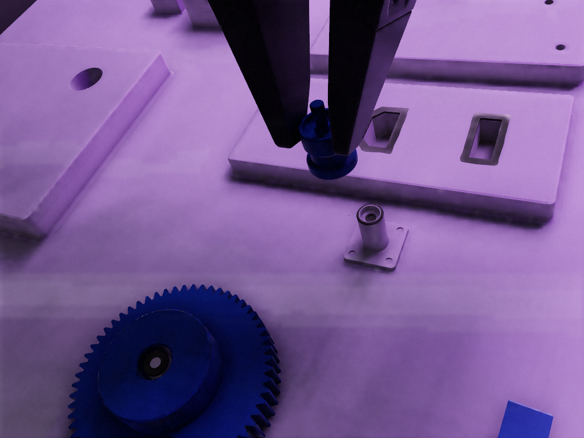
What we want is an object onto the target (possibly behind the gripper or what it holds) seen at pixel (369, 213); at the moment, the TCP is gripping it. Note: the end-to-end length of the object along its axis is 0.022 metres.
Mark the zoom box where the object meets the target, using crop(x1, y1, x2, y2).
crop(270, 40, 470, 240)
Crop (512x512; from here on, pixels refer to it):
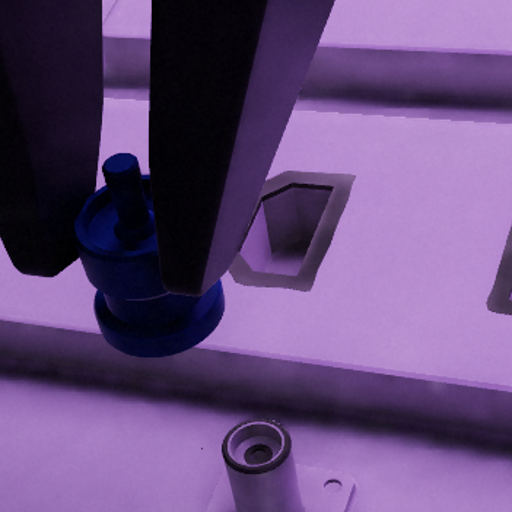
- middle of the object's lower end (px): x=162, y=313
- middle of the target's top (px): x=255, y=443
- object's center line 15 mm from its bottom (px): x=133, y=215
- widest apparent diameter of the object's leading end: 129 px
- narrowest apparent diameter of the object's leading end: 88 px
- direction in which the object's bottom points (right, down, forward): [0.25, 0.62, 0.74]
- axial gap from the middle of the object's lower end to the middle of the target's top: 19 mm
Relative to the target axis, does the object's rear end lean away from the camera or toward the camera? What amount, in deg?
1° away
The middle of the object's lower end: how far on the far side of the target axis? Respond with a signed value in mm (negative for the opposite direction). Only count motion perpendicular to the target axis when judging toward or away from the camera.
6
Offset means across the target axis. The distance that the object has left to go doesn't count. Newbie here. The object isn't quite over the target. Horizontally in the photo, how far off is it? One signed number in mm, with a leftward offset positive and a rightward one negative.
+7 mm
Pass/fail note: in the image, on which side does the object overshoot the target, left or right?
Left
